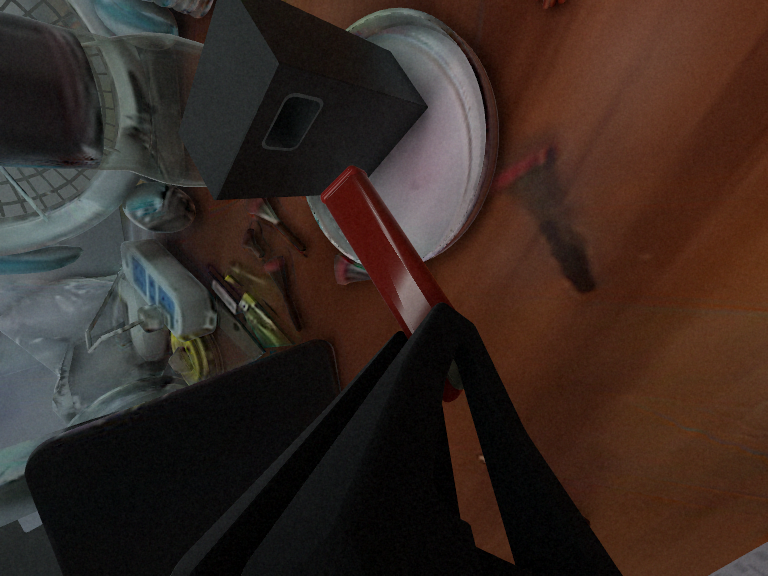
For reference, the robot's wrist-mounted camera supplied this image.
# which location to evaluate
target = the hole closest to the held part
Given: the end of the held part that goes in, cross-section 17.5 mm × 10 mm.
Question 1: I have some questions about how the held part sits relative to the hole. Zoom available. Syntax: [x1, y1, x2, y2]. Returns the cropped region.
[160, 40, 530, 410]
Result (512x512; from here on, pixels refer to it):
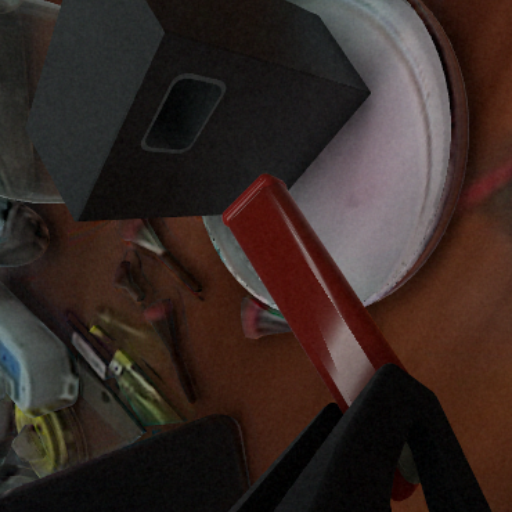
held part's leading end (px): (249, 196)
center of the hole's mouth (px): (183, 117)
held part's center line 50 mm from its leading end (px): (354, 360)
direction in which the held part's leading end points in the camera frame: [-0.52, -0.83, 0.20]
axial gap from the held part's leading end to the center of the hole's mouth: 25.6 mm
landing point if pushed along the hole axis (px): (202, 117)
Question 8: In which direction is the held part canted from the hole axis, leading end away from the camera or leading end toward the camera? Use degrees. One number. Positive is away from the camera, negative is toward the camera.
3
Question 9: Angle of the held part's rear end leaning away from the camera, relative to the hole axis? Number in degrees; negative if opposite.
-3
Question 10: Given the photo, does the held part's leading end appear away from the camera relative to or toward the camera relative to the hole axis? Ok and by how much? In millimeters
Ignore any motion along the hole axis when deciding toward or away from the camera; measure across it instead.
away, 4.1 mm
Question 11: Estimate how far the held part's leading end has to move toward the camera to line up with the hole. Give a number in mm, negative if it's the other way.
4.1
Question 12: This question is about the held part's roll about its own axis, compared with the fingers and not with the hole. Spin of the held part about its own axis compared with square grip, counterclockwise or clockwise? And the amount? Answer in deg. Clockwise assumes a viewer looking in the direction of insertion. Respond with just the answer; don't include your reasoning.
clockwise, 15°
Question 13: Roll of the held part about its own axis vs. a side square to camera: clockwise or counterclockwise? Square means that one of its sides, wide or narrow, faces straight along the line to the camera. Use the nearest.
counterclockwise
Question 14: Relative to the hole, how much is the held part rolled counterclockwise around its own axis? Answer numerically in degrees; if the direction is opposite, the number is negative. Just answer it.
-16
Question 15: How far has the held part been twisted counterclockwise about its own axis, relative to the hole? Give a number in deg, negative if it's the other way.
-16
